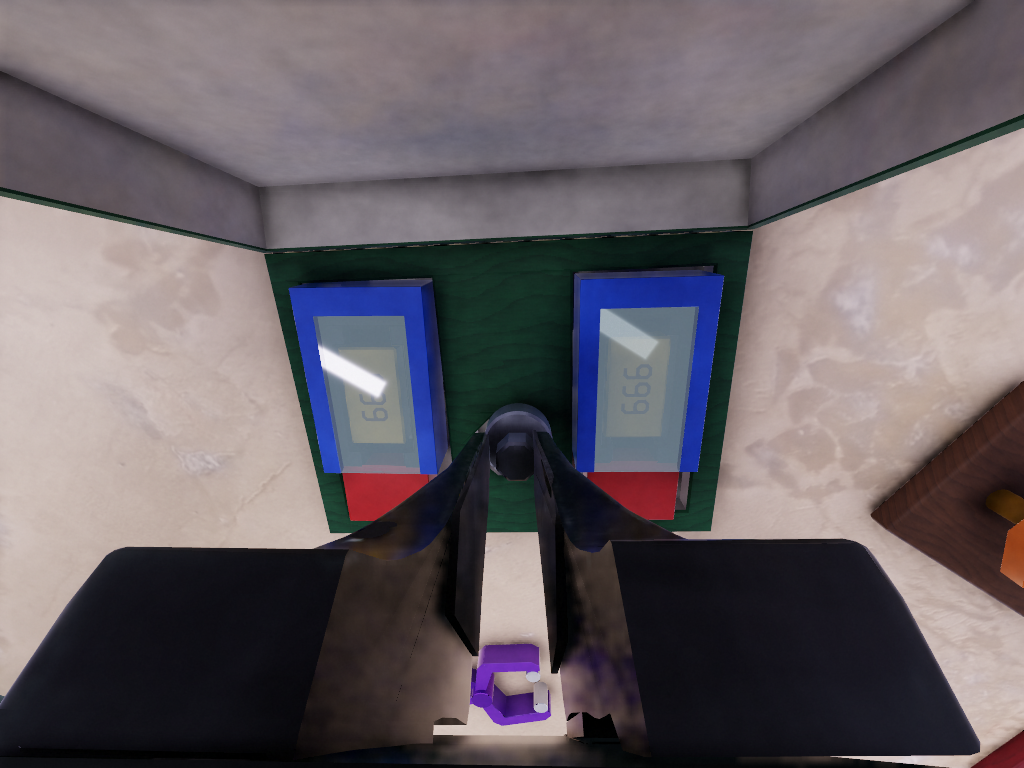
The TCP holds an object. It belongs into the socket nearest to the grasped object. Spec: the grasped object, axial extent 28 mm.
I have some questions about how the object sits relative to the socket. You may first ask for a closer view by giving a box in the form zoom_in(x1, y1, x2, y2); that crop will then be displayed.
zoom_in(440, 340, 620, 520)
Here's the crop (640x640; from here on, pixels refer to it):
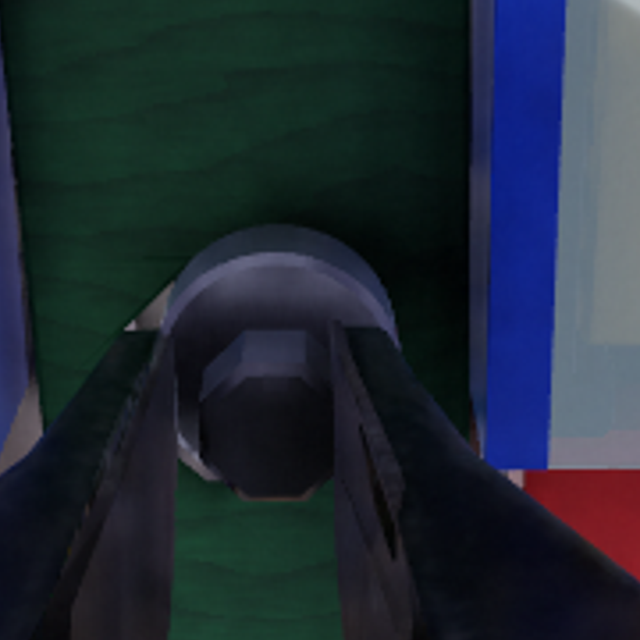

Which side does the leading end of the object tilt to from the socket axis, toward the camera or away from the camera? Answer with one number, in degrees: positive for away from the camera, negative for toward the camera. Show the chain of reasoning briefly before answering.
If it were straight, the object would be seen about 27° from end-on
It's seen about 20° from end-on
Its back end leans 27 - 20 = 7° toward the camera, so its leading end points away from the camera
Answer: 7

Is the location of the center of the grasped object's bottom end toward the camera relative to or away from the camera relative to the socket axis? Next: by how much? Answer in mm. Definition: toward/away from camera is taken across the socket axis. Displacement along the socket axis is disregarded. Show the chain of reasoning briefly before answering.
Leading end at (278, 334), socket at (250, 377)
Gap along the axis ≈ 5.0 mm
Pushed straight in, it lands at (279, 314)
Its miss has a component of 65.2 px toward the camera
Scale that way ≈ 7.74 px/mm
Offset = 65.2 / 7.74 = 8.4 mm
Answer: Toward, 8.4 mm

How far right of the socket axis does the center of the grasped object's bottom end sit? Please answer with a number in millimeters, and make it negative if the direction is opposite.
2.7

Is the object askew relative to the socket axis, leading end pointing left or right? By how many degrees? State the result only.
0°

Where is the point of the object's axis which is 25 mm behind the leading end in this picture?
(274, 424)

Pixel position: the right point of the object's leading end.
(394, 345)

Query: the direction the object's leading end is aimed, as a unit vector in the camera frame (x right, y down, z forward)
[0.03, -0.22, 0.97]

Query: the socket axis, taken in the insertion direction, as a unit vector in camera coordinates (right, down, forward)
[0.05, -0.34, 0.94]
